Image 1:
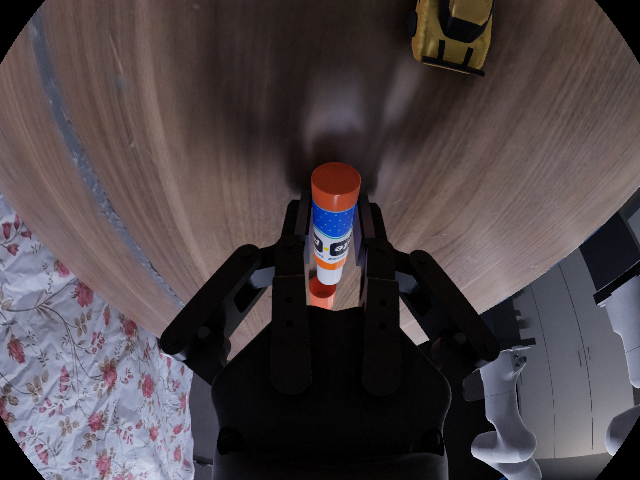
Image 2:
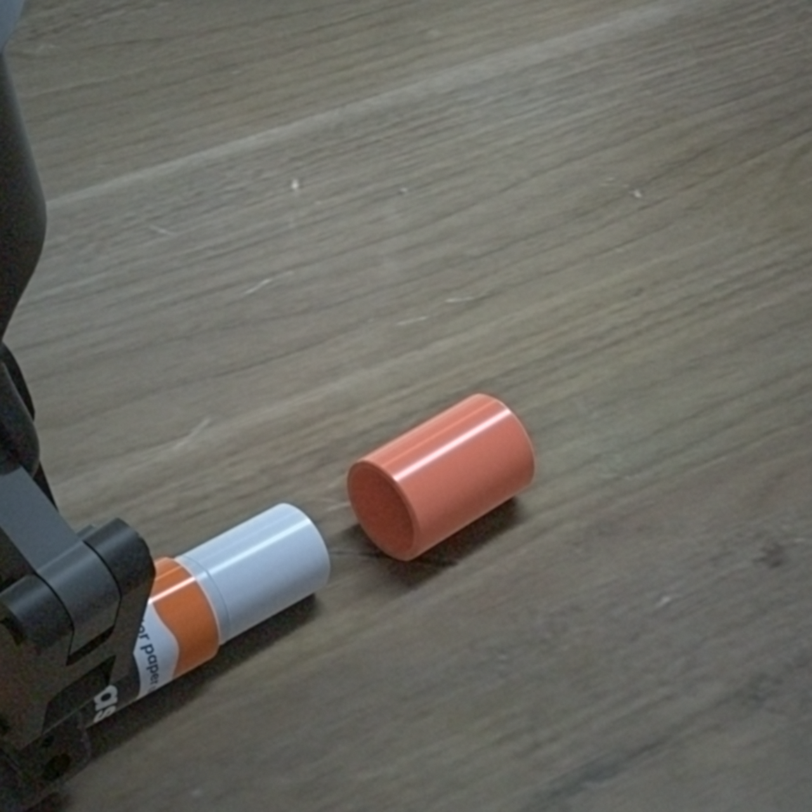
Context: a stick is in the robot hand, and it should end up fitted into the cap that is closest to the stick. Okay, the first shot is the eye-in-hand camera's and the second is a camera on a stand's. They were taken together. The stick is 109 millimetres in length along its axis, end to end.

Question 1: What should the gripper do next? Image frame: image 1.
Tilt the stick's back end 3 degrees farther from the camera, pivoting on its leading end. Move the stick 5 mm left and 2 mm closer to the camera. Then guide it straight in.
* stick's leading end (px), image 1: (329, 273)
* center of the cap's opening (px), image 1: (322, 285)
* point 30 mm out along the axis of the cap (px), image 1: (323, 269)
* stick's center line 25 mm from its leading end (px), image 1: (330, 259)
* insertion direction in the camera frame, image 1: [0.00, 0.59, 0.81]
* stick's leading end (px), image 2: (300, 545)
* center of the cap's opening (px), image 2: (382, 511)
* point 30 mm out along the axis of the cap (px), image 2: (277, 573)
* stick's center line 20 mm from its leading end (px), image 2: (228, 584)
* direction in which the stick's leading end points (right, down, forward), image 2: [0.75, -0.38, 0.54]
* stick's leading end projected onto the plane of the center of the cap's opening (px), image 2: (367, 506)
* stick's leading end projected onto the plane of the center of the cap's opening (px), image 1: (328, 283)
